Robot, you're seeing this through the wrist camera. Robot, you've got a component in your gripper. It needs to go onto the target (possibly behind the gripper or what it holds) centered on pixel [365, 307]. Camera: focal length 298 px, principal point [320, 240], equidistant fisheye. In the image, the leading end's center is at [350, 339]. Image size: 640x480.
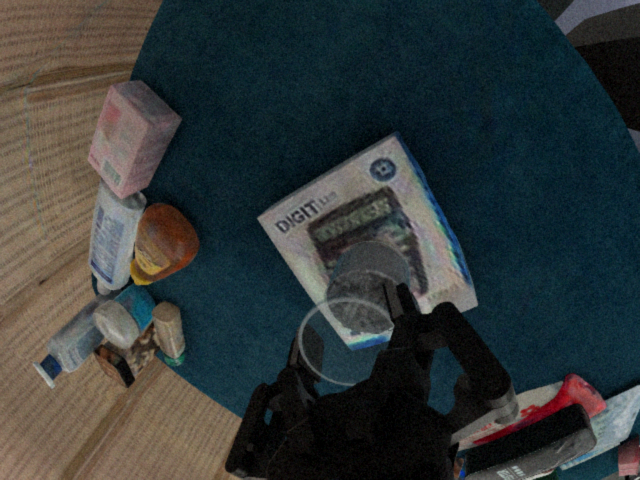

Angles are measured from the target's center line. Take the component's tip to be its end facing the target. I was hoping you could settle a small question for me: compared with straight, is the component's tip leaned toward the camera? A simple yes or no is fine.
No

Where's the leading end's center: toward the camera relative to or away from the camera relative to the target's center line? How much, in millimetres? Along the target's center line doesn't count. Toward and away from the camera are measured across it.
toward, 0.1 mm

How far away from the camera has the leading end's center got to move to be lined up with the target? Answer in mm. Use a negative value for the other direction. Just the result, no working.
0.1

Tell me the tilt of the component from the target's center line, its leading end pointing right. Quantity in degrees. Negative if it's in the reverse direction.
-1
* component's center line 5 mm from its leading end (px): [349, 344]
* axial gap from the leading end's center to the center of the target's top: 31.7 mm
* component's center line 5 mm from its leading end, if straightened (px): [349, 346]
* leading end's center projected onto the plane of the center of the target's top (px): [359, 305]
